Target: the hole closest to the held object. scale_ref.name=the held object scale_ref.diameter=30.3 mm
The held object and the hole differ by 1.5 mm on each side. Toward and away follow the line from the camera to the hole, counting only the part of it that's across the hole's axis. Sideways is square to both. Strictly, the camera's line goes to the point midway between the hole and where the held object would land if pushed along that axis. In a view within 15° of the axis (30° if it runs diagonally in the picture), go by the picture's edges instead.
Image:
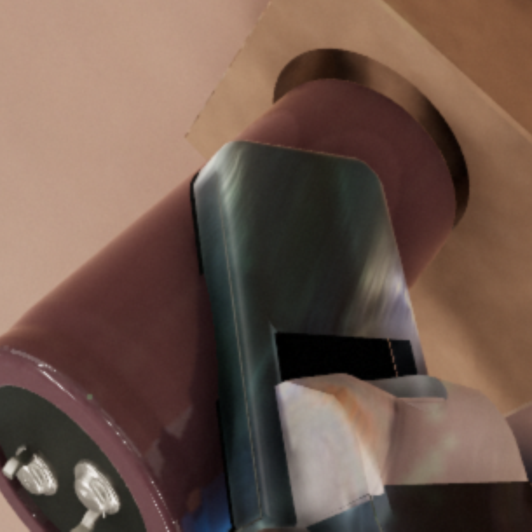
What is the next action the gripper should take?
Tilt the held object's back end 6° further from the camera, pivoting on its leading end. Move the held object 1.7 mm to the left. Then push it straight in.
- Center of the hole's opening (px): (364, 147)
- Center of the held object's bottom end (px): (359, 170)
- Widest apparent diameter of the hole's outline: 233 px
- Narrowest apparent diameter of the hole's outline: 146 px
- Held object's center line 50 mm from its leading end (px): (129, 411)
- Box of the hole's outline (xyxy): [273, 48, 469, 242]
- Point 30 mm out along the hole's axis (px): (238, 280)
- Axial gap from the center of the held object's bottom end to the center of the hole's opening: 3.6 mm
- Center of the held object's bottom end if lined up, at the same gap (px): (351, 161)
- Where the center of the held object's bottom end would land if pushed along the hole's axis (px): (373, 156)
